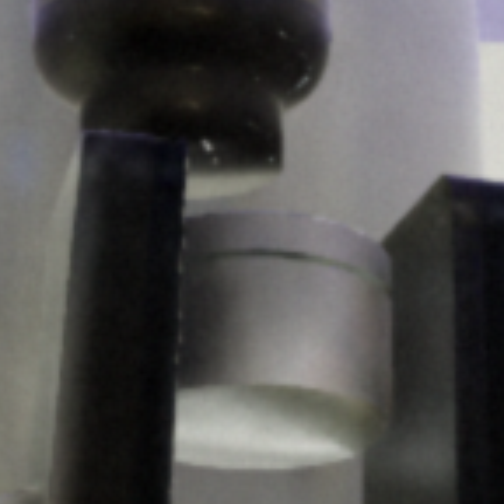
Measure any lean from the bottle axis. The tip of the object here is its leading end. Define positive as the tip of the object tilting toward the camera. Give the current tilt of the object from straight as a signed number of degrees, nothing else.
-7
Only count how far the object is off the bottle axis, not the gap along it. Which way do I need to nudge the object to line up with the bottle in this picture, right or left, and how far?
Left, 6 mm
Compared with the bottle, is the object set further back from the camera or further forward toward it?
Further back
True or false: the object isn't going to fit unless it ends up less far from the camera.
True
